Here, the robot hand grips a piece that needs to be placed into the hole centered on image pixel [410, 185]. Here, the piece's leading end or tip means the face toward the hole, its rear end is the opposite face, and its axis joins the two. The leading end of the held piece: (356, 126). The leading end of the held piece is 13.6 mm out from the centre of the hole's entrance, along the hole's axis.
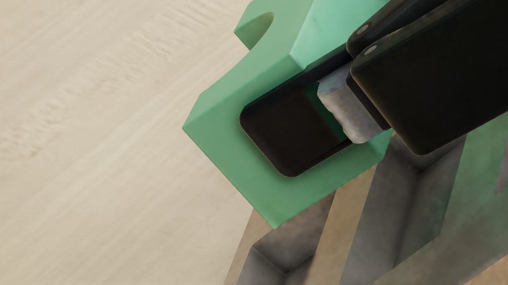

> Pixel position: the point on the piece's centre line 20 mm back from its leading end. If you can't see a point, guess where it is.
(309, 73)

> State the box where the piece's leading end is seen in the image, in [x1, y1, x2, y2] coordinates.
[275, 28, 431, 233]

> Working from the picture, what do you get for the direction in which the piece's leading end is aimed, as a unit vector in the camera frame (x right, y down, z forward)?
[0.65, 0.72, 0.24]

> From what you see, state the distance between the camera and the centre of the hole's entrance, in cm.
53.2 cm

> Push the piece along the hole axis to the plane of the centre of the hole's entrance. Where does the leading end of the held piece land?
(392, 158)

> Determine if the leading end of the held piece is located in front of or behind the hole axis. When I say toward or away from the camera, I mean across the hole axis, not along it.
behind

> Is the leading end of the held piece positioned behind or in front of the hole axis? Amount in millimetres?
27.7 mm behind

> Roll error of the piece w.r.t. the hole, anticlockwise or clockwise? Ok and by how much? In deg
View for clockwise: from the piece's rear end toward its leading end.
4° anticlockwise

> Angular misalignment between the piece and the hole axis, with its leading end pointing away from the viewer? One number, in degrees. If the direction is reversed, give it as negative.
0

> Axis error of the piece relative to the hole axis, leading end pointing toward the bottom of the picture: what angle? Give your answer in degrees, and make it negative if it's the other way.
6

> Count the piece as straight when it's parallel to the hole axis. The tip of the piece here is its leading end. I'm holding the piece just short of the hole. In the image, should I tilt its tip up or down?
Up

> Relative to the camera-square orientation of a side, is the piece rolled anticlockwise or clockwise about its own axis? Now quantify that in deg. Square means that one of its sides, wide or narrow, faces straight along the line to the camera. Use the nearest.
27° clockwise
